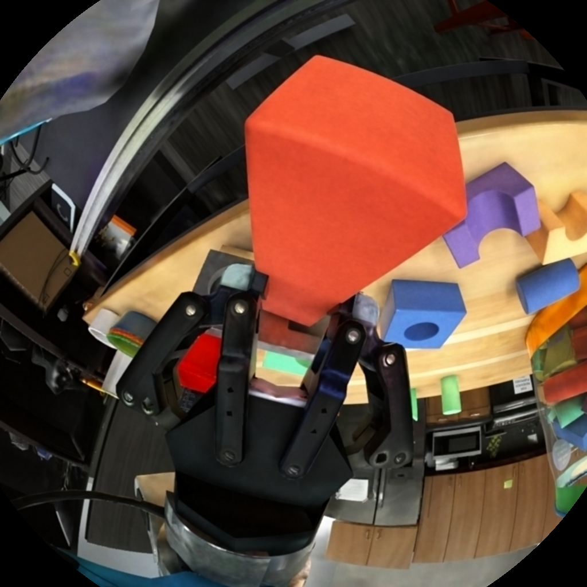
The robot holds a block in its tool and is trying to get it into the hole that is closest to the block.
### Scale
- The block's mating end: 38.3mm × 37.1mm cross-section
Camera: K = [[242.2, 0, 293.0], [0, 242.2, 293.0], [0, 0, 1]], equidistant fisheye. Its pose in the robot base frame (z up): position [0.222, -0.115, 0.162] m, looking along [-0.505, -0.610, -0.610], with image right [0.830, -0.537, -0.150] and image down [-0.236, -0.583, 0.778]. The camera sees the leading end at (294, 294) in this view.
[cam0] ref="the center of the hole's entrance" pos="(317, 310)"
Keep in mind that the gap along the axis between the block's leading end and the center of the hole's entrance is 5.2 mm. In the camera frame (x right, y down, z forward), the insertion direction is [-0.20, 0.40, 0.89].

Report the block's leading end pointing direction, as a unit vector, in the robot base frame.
[-0.63, -0.67, -0.39]
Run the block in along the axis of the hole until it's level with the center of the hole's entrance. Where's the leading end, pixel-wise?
(293, 297)
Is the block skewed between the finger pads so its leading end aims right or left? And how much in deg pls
0.1° left
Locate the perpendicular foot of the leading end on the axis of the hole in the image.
(319, 308)
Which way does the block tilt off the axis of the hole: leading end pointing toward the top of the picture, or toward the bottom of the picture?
Up
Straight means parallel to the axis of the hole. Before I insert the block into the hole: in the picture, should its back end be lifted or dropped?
Lifted
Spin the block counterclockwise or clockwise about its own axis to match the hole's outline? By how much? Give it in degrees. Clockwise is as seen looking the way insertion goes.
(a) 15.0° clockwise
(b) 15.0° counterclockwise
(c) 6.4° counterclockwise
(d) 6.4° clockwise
c
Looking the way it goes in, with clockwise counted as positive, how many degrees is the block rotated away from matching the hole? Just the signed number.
+6.4
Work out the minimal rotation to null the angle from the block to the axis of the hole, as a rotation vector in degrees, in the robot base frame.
[-7, 9, -3]
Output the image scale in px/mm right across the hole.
1.3
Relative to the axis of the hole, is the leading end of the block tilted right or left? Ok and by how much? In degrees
5.3° right
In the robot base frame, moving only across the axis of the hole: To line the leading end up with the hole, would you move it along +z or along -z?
+z
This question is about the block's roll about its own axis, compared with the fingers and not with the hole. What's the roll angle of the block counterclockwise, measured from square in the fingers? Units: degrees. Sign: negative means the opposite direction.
-6.2
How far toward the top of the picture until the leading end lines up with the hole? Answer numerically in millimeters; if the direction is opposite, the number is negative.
-10
